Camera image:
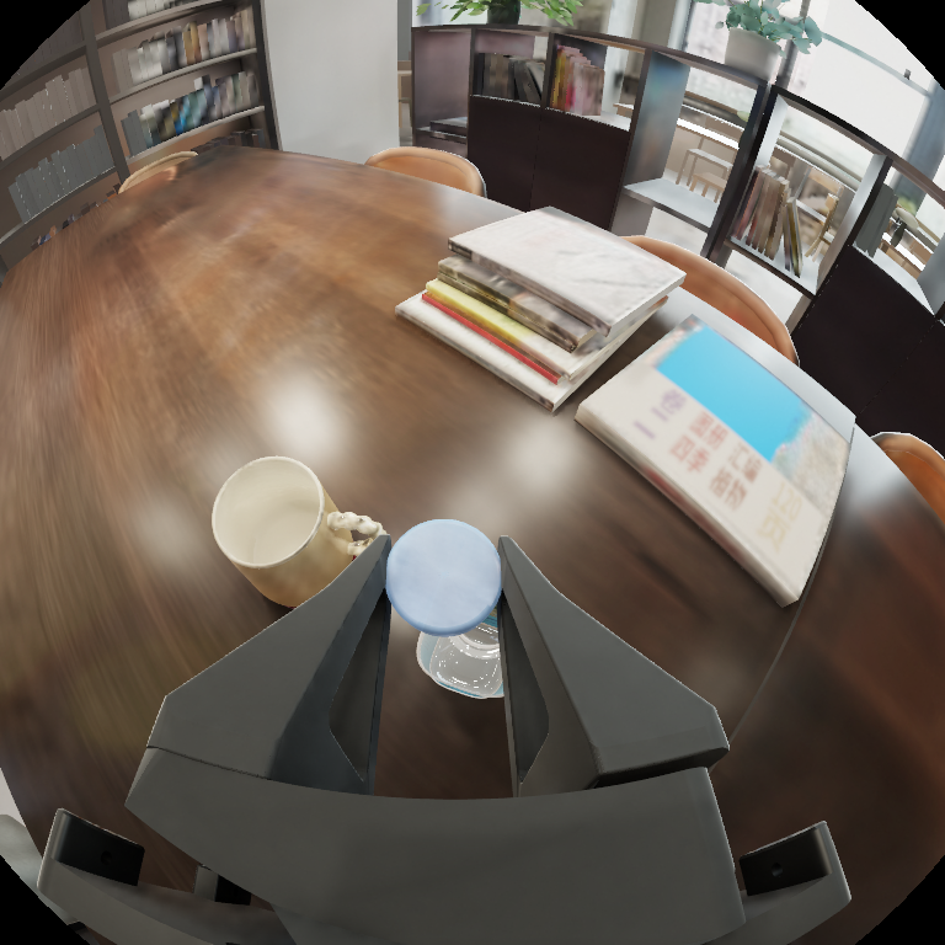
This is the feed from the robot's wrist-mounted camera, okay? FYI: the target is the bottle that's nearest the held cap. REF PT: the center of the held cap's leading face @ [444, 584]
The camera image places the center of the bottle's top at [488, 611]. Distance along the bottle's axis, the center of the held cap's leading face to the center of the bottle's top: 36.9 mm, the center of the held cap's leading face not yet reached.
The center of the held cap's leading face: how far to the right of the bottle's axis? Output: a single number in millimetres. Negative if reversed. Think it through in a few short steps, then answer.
Lower end at [444, 584], bottle at [488, 611]
Gap along the axis ≈ 36.9 mm
Pushed straight on, it lands at [446, 612]
Its miss has a component of 42.5 px left
Scale that way ≈ 2.71 px/mm
Offset = 42.5 / 2.71 = 15.7 mm
So: -15.7
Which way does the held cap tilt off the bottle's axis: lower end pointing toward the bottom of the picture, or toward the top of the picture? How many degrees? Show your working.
Lower end at [444, 584]
10 mm back along its center line: [444, 578]
If it were straight, that would be at [444, 573]
The difference has a component of 4.9 px toward the bottom of the picture
At about 3.56 px/mm, that's 4.9 / 3.56 = 1.4 mm
Its tail end leans asin(1.4 / 10) = 8° that way, so its lower end points toward the top of the picture
So: up, 8°
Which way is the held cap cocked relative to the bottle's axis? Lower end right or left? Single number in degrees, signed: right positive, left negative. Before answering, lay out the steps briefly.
Lower end at [444, 584]
10 mm back along its center line: [444, 578]
If it were straight, that would be at [444, 573]
The difference has a component of 0.1 px right
At about 3.78 px/mm, that's 0.1 / 3.78 = 0.0 mm
Its tail end leans asin(0.0 / 10) = 0° that way
So: 0
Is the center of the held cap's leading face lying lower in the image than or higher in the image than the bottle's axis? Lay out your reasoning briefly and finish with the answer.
Lower end at [444, 584], bottle at [488, 611]
Gap along the axis ≈ 36.9 mm
Pushed straight on, it lands at [446, 612]
Its miss has a component of 2.0 px toward the bottom of the picture
Scale that way ≈ 2.59 px/mm
Offset = 2.0 / 2.59 = 0.8 mm
So: lower
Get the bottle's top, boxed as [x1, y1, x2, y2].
[452, 577, 524, 646]
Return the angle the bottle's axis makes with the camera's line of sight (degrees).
14°
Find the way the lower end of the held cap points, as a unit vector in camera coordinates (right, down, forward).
[-0.05, 0.41, 0.91]
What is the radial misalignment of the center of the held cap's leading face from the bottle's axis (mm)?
15.7 mm
